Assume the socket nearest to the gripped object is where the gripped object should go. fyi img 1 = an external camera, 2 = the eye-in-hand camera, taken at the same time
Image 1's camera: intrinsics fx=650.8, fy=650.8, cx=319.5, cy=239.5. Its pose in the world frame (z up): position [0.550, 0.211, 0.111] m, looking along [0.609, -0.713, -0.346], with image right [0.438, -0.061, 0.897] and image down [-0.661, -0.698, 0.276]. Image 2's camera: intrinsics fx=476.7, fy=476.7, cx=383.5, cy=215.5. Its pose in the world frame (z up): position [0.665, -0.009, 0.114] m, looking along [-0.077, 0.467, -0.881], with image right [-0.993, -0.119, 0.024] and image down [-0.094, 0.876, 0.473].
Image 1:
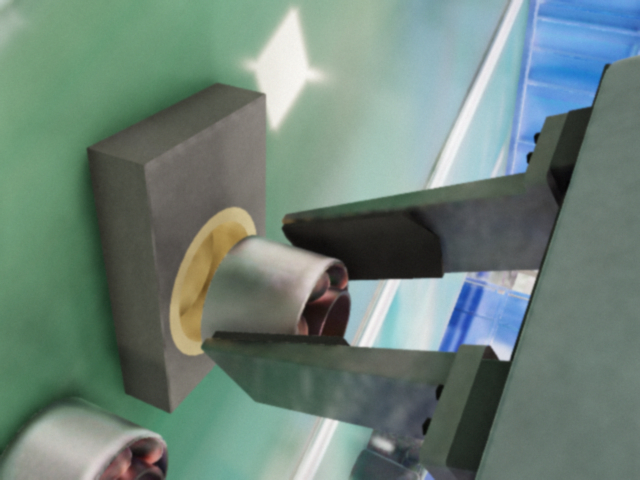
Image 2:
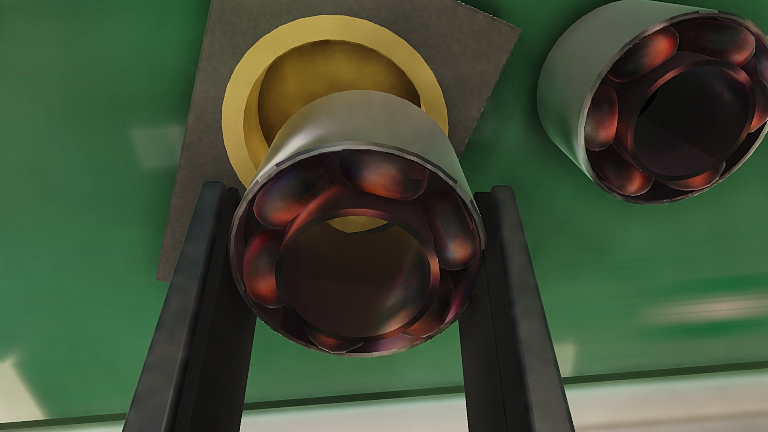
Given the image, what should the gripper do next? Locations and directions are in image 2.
Move the gripped object 7.7 mm left and 6.3 mm toward the camera. Then push it straight in.

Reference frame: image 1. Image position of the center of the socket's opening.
(217, 281)

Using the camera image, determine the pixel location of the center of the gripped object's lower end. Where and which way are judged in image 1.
(237, 297)

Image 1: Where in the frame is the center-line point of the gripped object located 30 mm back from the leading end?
(315, 323)

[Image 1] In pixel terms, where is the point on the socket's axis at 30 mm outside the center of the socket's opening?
(289, 307)

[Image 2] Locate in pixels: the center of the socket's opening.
(336, 136)

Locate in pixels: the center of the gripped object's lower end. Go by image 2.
(362, 186)

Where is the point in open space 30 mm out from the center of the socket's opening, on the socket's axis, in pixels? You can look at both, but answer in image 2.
(326, 185)

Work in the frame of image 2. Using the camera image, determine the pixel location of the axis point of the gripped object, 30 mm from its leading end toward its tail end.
(358, 257)

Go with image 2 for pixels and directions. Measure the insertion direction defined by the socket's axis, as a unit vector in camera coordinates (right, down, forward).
[-0.02, -0.47, 0.88]

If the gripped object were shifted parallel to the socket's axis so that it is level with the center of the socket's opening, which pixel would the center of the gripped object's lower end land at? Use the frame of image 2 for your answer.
(363, 163)

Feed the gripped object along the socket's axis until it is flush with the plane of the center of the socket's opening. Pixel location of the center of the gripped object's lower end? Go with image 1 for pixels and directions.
(202, 284)

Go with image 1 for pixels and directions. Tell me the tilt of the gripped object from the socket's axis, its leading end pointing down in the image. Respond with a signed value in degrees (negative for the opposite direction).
1

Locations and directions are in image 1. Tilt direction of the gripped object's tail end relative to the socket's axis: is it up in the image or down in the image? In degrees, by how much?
Up, 1 degree
